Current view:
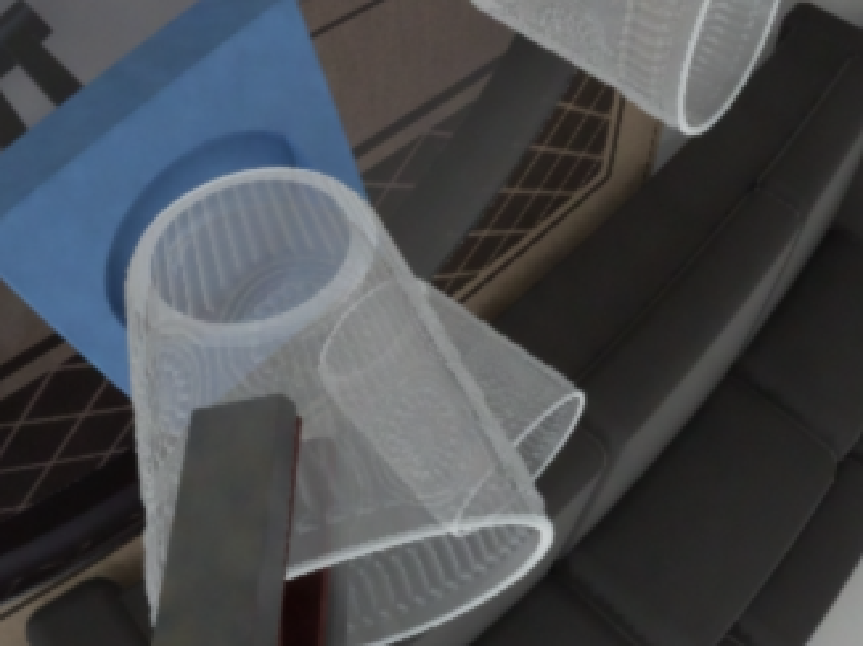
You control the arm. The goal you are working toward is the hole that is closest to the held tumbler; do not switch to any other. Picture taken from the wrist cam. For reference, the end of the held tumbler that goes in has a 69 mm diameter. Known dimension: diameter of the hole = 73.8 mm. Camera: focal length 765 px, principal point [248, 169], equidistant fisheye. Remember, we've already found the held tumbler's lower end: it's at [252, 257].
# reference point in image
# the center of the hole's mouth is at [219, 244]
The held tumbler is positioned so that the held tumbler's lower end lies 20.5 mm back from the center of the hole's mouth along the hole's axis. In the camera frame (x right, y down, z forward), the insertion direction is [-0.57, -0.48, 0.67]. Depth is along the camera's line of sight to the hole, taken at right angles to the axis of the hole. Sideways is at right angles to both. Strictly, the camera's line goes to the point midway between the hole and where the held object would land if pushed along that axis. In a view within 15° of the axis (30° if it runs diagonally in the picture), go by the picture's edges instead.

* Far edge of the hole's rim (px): [271, 294]
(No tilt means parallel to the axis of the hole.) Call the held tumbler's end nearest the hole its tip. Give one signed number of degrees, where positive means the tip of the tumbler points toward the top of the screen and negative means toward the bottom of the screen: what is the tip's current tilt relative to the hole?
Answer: 21.2
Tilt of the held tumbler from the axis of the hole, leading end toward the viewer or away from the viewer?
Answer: Away
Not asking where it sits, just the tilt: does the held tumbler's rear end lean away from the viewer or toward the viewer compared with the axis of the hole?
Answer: Toward
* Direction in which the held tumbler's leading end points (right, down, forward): [-0.22, -0.63, 0.74]
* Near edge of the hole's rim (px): [152, 179]
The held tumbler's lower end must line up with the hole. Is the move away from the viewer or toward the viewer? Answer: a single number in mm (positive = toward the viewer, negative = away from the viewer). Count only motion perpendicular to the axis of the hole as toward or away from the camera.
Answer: -11
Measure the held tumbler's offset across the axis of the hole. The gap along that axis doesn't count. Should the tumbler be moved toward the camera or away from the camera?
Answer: away from the camera
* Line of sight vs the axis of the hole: 50.0 degrees
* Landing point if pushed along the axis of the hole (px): [210, 217]
